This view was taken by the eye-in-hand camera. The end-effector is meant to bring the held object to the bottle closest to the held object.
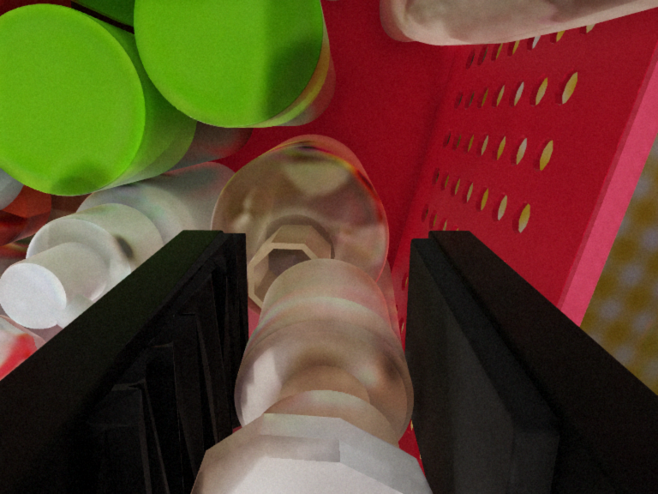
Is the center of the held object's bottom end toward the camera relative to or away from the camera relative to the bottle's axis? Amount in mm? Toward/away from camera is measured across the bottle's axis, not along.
Toward, 3.2 mm
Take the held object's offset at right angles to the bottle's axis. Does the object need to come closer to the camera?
No.
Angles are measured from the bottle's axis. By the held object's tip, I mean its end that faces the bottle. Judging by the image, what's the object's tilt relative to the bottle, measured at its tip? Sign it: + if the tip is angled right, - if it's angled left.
-2°
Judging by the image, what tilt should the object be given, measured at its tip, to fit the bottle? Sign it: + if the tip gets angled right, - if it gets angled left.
2°
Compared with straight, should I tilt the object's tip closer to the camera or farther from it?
Farther from the camera.
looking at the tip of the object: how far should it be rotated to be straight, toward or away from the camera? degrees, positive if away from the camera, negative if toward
+4°
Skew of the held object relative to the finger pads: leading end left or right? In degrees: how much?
Right, 1 deg
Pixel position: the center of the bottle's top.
(287, 282)
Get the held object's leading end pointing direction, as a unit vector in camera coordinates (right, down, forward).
[0.02, -0.31, 0.95]
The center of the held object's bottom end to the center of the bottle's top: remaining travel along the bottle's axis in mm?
23.3 mm
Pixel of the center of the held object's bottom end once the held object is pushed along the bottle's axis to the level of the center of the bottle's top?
(329, 279)
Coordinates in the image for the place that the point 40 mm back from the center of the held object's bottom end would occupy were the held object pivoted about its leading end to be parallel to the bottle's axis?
(307, 462)
